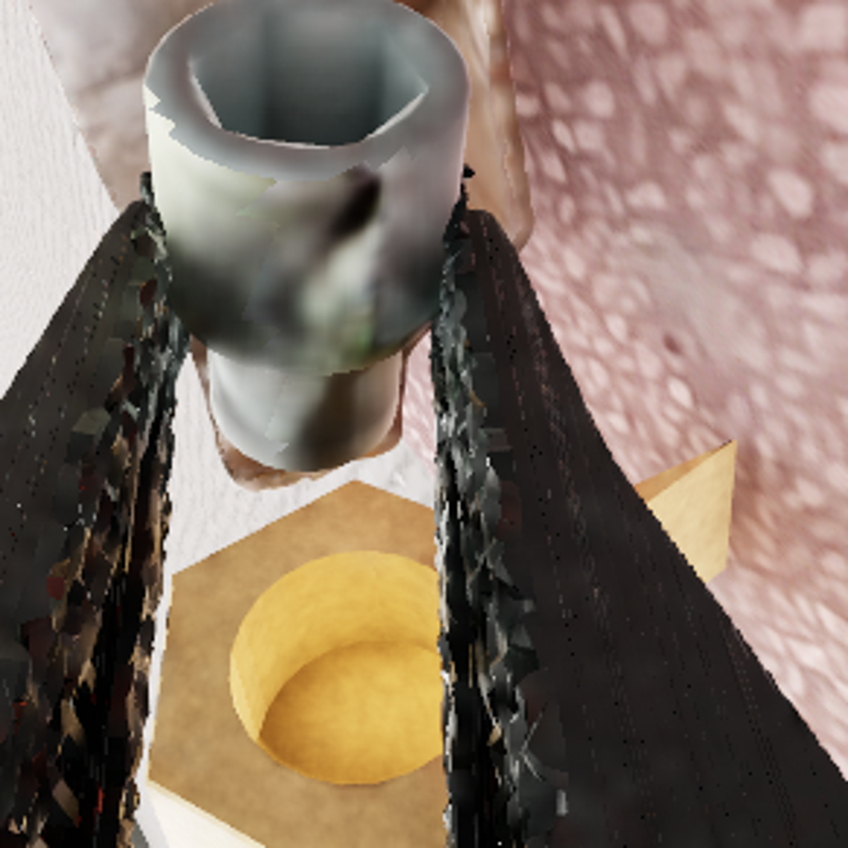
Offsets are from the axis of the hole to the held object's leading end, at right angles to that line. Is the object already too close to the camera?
No

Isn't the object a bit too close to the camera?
No

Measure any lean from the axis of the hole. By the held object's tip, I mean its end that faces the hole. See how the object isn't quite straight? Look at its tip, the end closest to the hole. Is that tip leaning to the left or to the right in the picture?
Left

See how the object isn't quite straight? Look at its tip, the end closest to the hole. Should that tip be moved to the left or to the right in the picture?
Right

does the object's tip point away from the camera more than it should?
yes
